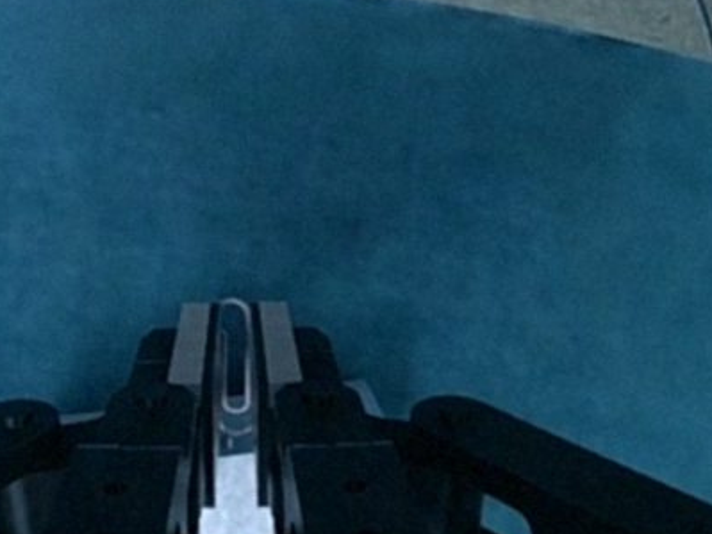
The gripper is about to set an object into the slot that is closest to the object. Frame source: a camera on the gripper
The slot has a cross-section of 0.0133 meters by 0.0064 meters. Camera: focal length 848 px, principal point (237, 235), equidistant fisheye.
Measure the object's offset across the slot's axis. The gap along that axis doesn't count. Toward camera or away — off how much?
2 mm toward the camera.

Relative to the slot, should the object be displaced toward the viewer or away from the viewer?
Away from the viewer

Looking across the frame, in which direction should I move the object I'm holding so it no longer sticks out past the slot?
To the left.

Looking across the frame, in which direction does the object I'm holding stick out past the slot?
To the right.

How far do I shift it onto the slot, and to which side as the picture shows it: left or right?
8 mm to the left

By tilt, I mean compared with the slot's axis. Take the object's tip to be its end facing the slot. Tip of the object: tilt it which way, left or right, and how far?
6° to the right

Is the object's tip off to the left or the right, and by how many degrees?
The left, 6°

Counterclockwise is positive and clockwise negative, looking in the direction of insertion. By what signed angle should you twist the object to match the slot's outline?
+10°

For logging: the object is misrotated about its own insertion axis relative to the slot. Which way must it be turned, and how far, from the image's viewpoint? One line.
counterclockwise 10 degrees
